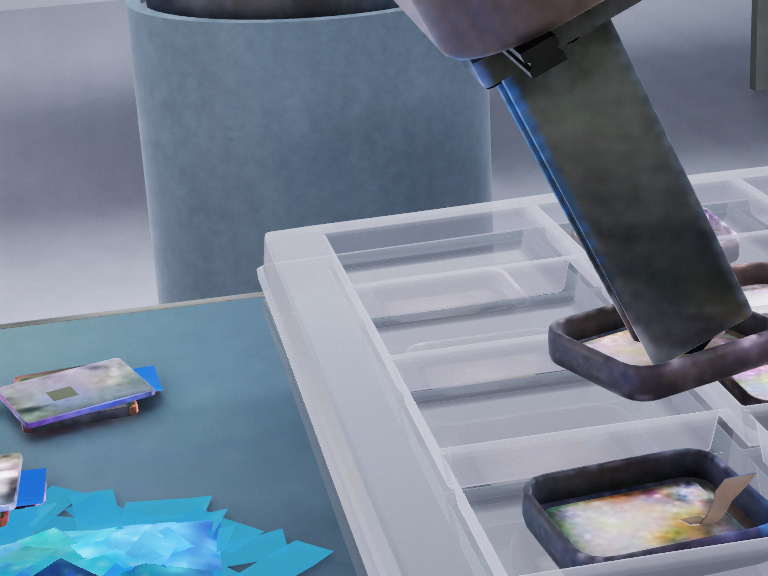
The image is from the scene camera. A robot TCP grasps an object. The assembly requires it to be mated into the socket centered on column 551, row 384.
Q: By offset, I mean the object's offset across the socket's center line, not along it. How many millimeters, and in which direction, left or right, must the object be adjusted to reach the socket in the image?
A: 26.5 mm, left
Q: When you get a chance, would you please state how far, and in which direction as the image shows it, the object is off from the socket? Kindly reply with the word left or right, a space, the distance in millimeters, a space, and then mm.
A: right 26.5 mm
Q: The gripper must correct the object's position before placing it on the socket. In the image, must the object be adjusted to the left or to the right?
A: To the left
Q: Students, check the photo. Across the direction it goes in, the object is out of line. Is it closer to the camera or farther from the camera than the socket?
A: Farther
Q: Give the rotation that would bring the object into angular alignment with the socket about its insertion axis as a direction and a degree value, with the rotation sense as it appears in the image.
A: clockwise 18.9 deg
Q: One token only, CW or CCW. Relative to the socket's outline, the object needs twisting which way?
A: CW
